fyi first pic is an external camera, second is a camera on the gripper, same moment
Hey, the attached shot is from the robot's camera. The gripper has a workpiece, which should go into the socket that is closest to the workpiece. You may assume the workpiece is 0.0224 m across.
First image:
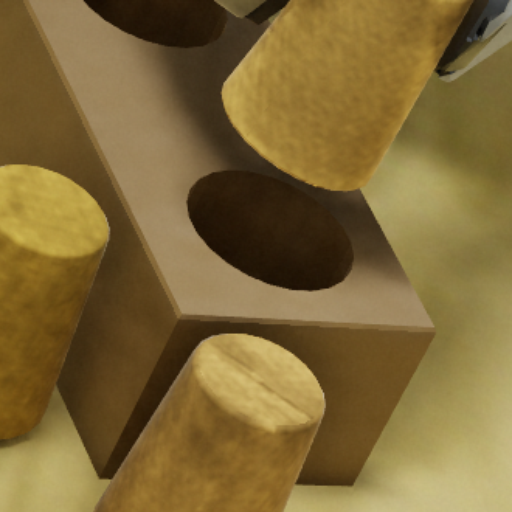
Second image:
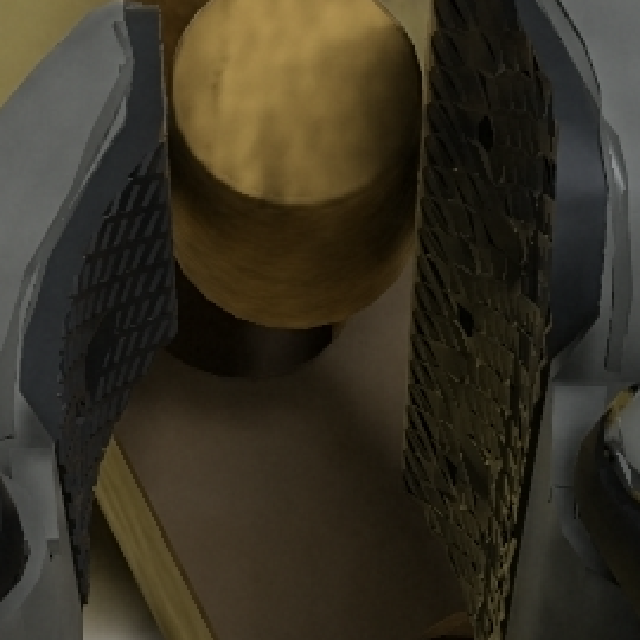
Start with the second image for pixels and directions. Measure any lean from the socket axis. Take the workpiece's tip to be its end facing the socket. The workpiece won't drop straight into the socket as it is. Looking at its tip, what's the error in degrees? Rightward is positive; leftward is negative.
+5°

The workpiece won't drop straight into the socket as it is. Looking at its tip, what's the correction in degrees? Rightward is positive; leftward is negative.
-5°

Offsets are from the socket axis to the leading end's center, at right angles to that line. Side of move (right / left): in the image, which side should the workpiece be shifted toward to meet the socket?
Left

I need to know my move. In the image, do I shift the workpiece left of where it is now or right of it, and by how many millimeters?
Left of it, 2.6 mm

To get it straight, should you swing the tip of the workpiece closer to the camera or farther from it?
closer

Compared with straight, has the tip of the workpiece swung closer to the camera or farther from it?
farther
